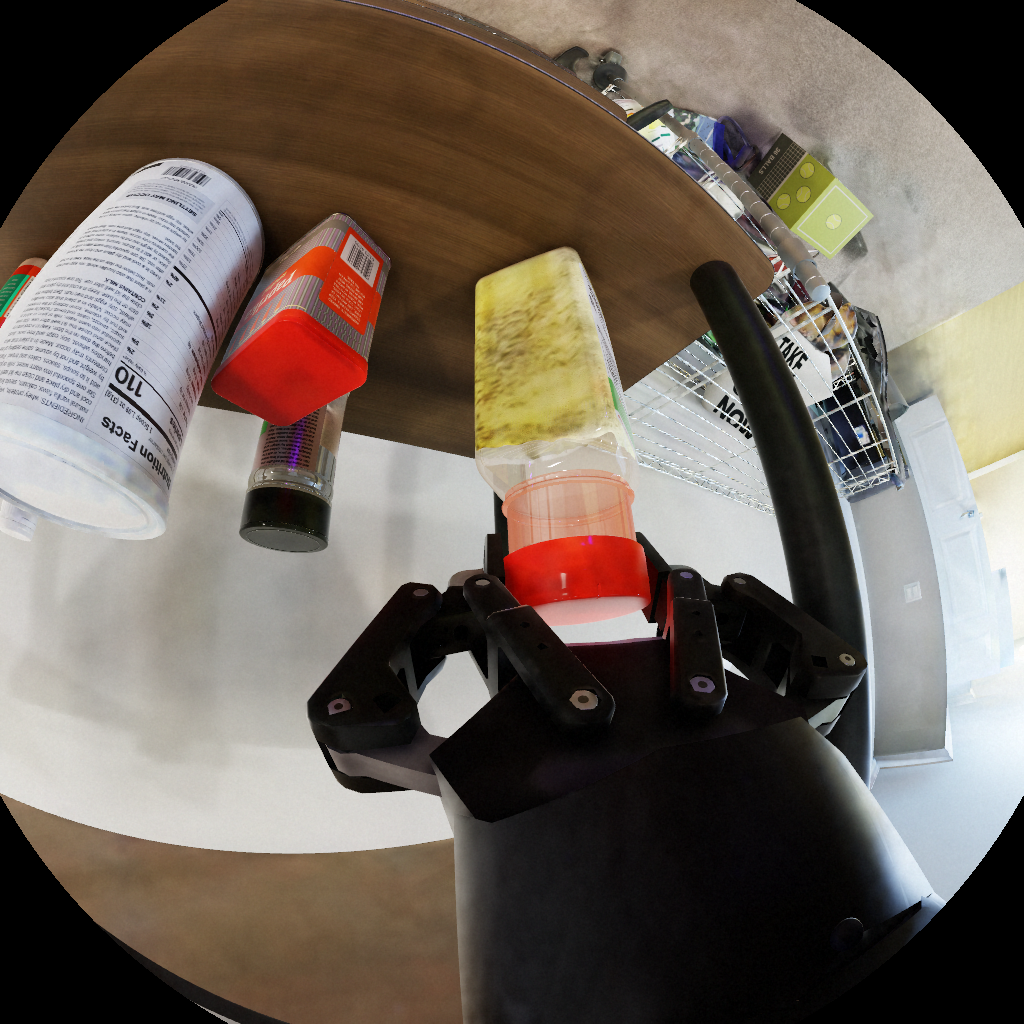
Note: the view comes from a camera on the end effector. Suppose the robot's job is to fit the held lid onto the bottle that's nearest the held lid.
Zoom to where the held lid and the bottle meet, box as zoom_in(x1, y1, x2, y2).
zoom_in(470, 390, 740, 660)
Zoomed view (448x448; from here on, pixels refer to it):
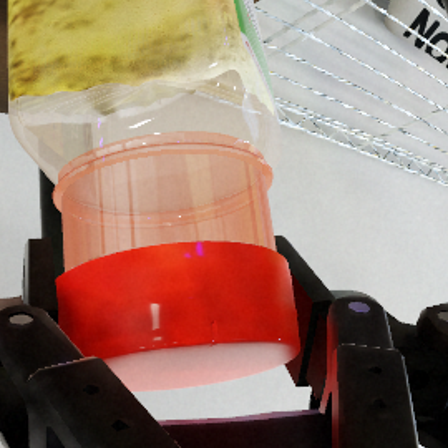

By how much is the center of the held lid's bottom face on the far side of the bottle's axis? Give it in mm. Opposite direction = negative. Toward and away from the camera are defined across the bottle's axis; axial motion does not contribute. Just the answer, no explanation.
+2.1

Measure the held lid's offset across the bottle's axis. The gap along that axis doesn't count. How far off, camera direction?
2.1 mm too far from the camera.

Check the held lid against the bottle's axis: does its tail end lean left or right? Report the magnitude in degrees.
Right, 1 deg

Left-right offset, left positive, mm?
0.8 mm

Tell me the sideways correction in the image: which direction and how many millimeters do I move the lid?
Right, 0.8 mm

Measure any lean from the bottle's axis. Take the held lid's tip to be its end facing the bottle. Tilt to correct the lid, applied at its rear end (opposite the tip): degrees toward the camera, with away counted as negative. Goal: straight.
-5°

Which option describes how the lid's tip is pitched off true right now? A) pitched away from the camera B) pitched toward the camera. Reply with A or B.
A

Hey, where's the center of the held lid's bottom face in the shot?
(169, 285)

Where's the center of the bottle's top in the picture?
(164, 196)

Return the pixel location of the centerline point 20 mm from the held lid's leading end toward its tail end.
(178, 371)

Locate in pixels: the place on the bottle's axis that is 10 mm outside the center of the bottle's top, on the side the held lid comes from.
(168, 236)

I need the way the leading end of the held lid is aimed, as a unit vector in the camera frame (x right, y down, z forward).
[-0.06, -0.90, 0.42]

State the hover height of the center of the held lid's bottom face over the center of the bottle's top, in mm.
21.0 mm

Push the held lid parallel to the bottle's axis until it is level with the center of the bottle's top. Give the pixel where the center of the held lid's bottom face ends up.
(160, 199)

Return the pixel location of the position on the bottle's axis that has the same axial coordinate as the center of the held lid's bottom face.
(172, 283)

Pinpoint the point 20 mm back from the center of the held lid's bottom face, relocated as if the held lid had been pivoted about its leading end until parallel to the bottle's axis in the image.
(176, 372)

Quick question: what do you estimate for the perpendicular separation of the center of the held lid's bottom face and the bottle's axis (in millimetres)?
2.3 mm
